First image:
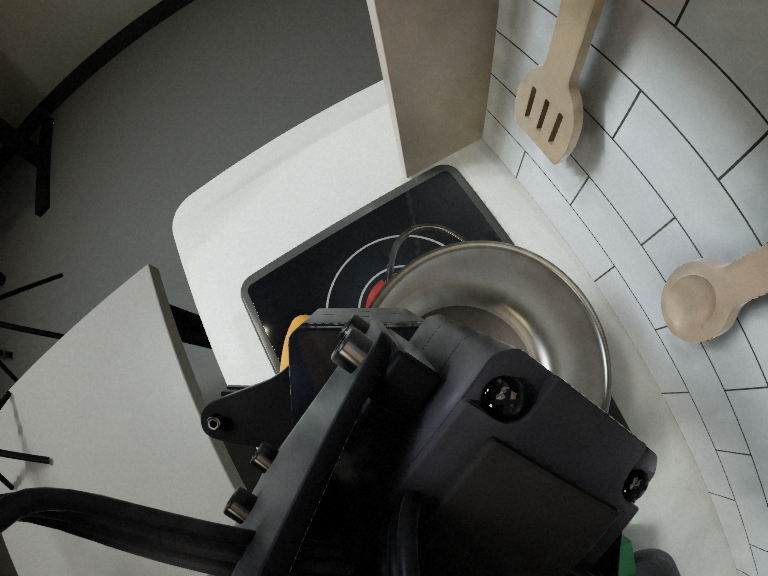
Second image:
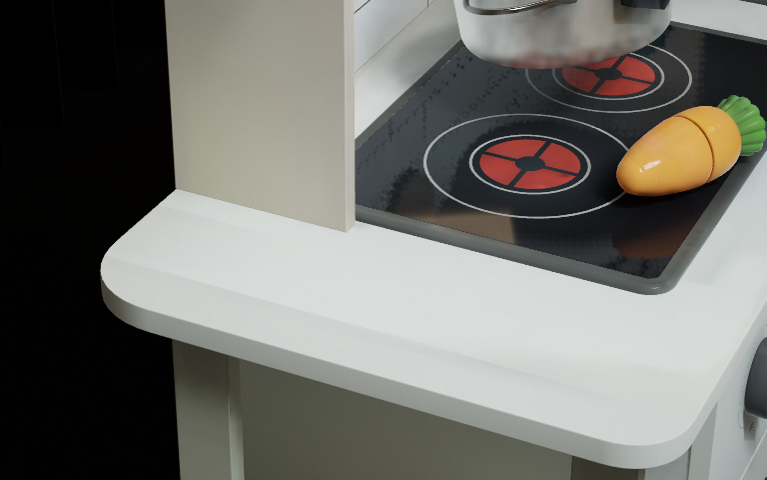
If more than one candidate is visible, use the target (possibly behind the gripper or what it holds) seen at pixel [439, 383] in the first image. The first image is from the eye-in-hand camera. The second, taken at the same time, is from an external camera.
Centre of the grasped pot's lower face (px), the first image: [463, 382]
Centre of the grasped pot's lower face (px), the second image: [568, 40]
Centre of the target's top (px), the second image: [578, 118]
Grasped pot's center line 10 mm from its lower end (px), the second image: [566, 21]
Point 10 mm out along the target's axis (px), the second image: [579, 101]
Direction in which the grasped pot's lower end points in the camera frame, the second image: [0.14, 0.92, 0.38]
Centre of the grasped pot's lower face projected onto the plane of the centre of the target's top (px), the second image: [563, 109]
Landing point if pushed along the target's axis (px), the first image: [459, 383]
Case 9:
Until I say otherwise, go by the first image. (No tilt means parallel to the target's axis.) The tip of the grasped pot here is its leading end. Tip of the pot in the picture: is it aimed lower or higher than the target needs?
lower
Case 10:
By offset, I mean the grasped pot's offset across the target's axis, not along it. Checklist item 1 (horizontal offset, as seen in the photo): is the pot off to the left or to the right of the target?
Right
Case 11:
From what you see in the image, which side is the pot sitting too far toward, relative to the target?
The right
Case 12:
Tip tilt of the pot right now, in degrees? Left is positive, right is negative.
+12°
